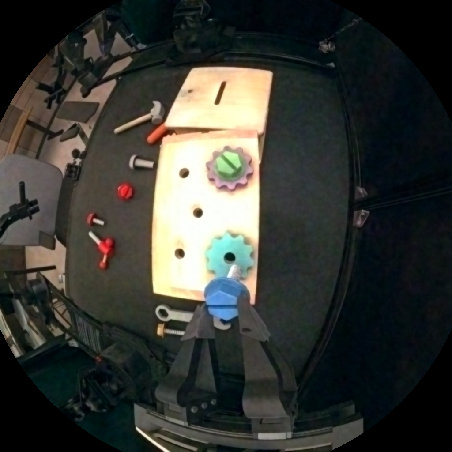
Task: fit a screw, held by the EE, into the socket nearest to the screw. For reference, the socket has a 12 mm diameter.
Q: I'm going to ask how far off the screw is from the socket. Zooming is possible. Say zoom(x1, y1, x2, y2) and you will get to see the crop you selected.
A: zoom(180, 210, 280, 310)
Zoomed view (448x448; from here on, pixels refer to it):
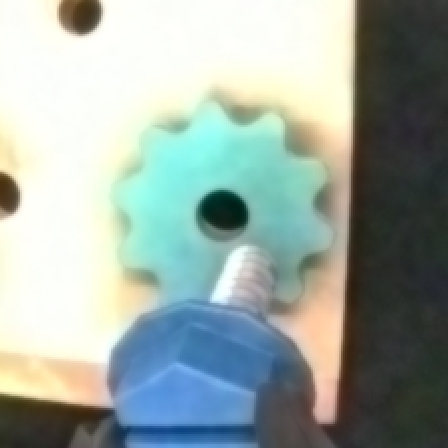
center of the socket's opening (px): [222, 216]
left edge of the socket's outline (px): [196, 215]
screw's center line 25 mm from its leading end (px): [230, 324]
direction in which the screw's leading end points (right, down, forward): [0.21, -0.22, 0.95]
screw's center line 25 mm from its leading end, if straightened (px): [241, 293]
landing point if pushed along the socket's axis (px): [253, 257]
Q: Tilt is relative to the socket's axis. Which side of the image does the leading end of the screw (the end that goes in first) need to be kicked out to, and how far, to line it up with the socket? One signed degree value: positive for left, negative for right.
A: 5°
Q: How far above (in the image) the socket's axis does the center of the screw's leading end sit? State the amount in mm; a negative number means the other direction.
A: -9.5
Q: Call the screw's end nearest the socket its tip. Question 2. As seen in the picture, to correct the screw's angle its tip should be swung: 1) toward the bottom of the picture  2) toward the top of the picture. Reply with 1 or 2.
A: 1
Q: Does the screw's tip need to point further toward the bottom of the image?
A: Yes
